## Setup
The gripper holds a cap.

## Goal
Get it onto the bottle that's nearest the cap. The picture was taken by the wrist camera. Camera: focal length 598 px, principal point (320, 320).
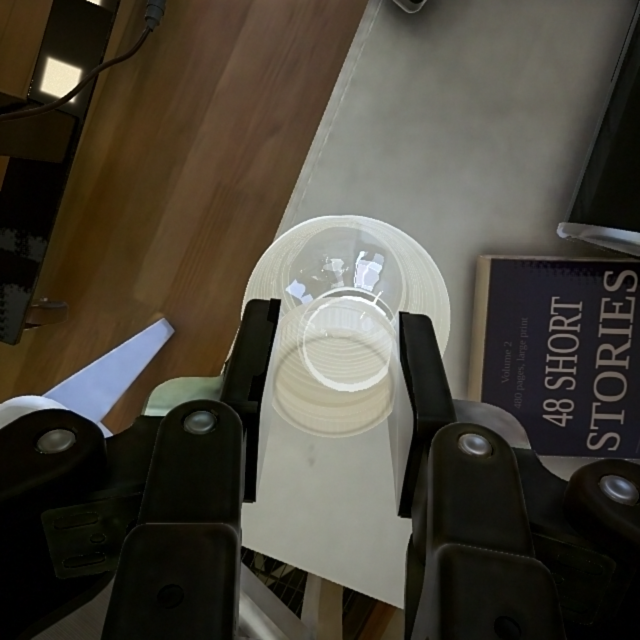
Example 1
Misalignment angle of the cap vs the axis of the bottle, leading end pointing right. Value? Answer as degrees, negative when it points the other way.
+1
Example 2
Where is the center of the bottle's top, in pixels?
(349, 346)
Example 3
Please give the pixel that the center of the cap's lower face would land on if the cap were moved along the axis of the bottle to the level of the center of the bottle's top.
(334, 343)
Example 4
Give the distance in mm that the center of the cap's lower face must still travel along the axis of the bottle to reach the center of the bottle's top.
Hard to tell when looking along the axis: roughly 3 to 17 mm. A look from the side would settle it.
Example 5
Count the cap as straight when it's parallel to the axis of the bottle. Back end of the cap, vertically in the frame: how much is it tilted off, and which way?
22°, down
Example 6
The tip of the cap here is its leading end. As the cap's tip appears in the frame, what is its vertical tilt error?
Tip tilted up
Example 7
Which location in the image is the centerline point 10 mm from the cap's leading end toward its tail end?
(333, 383)
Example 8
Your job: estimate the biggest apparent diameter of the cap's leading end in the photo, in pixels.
132
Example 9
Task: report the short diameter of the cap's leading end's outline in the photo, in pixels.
110
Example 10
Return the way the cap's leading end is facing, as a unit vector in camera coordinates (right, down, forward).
[0.03, -0.50, 0.87]
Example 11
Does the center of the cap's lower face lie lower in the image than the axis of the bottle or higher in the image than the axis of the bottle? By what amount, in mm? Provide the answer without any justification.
0 mm
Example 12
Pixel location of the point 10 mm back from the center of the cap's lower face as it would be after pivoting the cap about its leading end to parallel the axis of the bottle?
(334, 365)
